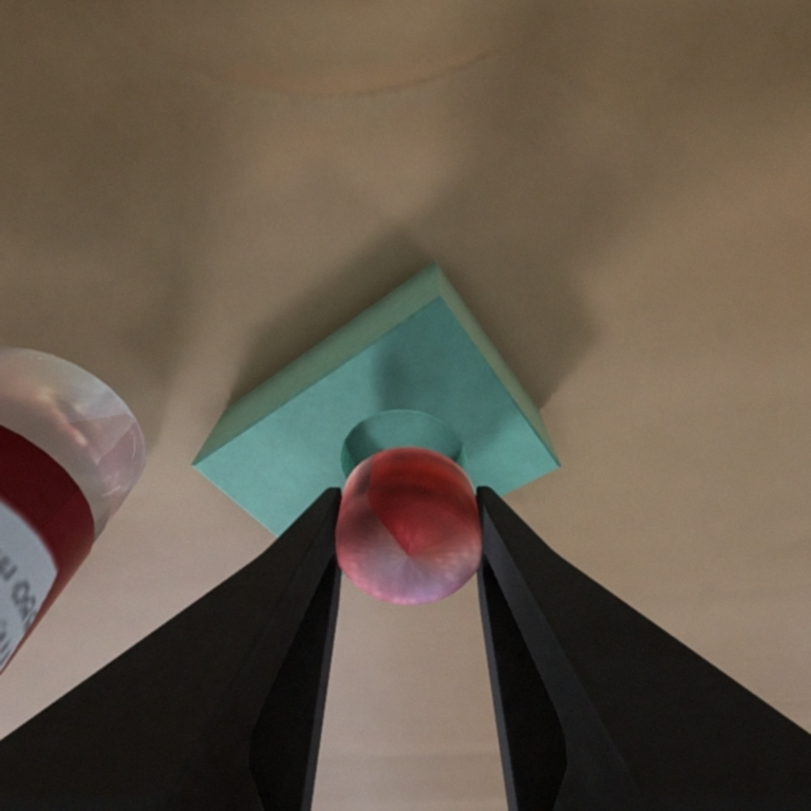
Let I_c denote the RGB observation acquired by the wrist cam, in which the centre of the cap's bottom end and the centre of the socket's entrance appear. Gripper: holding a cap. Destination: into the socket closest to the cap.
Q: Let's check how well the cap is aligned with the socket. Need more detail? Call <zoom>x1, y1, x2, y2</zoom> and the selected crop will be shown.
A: <zoom>300, 350, 560, 610</zoom>
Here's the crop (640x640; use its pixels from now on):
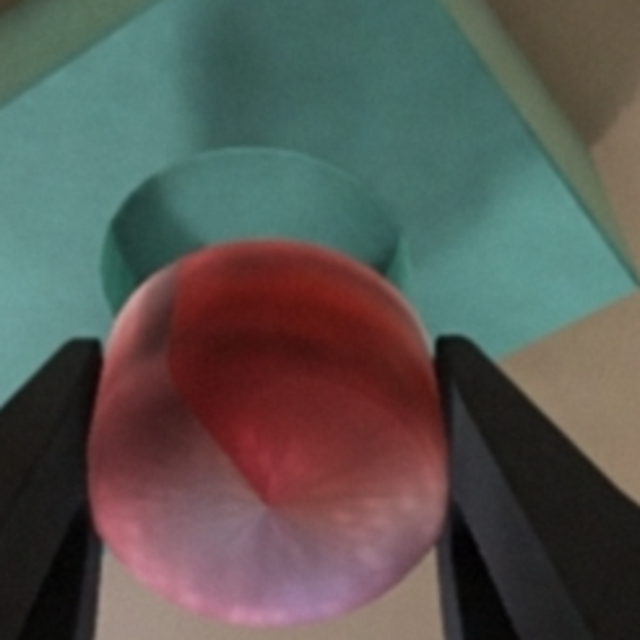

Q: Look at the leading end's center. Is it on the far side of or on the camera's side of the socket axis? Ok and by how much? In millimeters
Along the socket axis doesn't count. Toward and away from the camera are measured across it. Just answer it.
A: camera's side, 0.2 mm

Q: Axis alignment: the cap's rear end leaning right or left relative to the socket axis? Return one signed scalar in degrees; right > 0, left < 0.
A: 0

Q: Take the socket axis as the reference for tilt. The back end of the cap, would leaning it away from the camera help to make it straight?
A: Yes
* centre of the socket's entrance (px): [255, 278]
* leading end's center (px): [269, 378]
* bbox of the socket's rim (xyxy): [101, 147, 409, 393]
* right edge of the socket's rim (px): [412, 281]
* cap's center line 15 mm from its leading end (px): [269, 489]
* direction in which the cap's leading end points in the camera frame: [0.00, -0.47, 0.88]
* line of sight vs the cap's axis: 39°
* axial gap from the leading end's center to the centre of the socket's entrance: 16.0 mm
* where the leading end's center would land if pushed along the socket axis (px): [270, 277]
